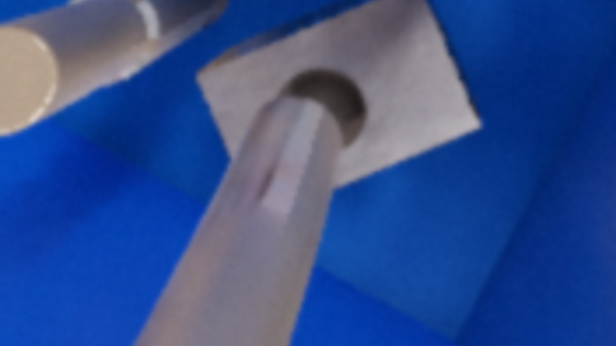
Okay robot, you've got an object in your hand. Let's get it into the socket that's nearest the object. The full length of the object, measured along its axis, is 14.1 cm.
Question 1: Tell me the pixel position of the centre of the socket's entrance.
x=320, y=112
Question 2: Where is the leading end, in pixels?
x=296, y=134
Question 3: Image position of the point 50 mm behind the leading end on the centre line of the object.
x=240, y=274
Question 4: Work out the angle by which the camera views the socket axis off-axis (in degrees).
13°
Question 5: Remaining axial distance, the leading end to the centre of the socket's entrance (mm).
Can't tell exactly from nearly end-on: probably 11 to 35 mm. A look from the side would settle it.
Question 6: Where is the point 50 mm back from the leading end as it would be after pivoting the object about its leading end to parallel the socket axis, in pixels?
x=255, y=211
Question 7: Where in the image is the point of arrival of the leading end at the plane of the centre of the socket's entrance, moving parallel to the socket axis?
x=309, y=110
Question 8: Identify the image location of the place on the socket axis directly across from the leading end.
x=308, y=136
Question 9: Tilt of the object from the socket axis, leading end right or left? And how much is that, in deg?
right, 3°
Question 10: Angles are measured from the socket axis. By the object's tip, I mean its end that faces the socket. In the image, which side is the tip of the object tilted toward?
Right
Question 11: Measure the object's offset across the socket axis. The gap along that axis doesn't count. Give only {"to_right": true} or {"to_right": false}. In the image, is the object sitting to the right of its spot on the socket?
{"to_right": false}
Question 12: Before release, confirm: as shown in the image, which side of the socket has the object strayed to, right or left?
Left
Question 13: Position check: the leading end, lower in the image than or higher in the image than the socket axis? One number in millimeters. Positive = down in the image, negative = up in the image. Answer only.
0
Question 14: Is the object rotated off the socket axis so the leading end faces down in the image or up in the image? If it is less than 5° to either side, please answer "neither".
up
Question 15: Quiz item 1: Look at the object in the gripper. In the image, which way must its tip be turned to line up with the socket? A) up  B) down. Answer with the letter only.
B
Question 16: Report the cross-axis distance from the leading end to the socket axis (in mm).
2 mm
